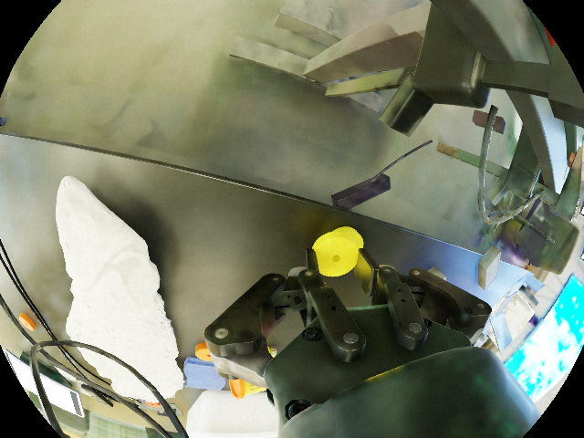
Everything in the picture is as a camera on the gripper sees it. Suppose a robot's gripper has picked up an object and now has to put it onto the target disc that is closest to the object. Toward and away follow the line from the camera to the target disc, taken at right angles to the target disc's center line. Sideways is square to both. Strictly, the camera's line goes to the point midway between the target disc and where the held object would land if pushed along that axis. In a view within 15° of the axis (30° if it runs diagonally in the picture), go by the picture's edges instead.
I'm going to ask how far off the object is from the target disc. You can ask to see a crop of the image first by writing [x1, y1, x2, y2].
[270, 160, 410, 300]
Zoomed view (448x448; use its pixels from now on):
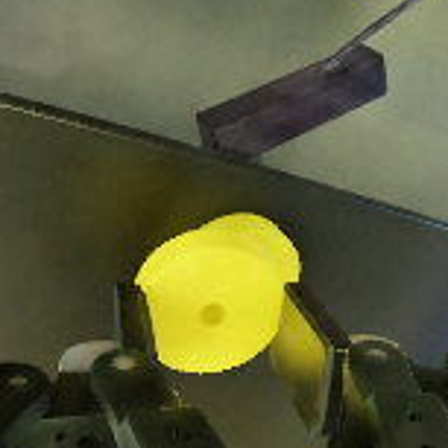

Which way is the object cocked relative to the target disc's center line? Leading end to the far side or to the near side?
Far side

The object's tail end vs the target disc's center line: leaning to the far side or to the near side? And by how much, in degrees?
11° to the near side

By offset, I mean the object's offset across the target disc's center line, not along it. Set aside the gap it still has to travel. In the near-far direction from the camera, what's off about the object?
It's too near the camera.

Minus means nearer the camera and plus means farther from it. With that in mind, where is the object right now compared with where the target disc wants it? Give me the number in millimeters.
-14.5 mm

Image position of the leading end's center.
x=204, y=291

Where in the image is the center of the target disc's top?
x=242, y=289

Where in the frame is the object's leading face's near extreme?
x=169, y=238

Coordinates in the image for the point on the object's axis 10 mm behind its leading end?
x=212, y=313

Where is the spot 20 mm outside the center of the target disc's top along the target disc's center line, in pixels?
x=275, y=335

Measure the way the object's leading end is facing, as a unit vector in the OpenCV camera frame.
[-0.01, -0.41, 0.91]

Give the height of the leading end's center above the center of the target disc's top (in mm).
6.9

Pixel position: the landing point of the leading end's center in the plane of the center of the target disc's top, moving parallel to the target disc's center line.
x=194, y=275
